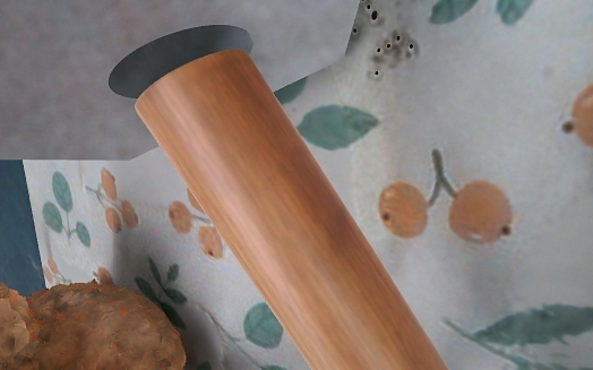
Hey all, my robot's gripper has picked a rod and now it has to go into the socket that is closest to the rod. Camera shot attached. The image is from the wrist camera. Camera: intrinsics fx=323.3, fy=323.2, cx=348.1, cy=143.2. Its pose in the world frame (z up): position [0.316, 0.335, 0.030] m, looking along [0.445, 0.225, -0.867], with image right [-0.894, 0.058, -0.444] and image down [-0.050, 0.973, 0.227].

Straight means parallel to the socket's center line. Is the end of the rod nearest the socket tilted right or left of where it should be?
left
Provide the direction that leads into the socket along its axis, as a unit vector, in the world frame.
[0.45, -0.89, 0.00]
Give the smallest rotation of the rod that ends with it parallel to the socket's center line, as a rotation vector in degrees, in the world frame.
[6, 3, -1]
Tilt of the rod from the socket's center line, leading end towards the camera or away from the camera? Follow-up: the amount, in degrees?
Towards, 4°
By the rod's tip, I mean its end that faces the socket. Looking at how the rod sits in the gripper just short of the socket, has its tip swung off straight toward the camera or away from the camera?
Its tip has swung 4° toward the camera.
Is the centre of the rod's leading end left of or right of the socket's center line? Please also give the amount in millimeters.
Left, 0.2 mm
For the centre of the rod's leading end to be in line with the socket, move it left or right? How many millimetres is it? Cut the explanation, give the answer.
Right, 0.2 mm
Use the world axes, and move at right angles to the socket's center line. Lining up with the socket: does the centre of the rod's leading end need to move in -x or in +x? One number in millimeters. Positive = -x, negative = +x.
0.0
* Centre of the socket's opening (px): (188, 65)
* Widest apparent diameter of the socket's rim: 151 px
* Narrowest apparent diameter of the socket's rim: 60 px
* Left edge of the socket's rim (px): (113, 92)
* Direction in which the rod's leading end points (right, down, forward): [-0.52, -0.85, -0.09]
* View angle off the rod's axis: 74°
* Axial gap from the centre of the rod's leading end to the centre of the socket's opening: 3.8 mm
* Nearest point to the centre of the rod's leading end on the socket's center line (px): (196, 81)
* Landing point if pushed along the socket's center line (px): (187, 65)
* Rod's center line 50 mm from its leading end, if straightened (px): (299, 285)
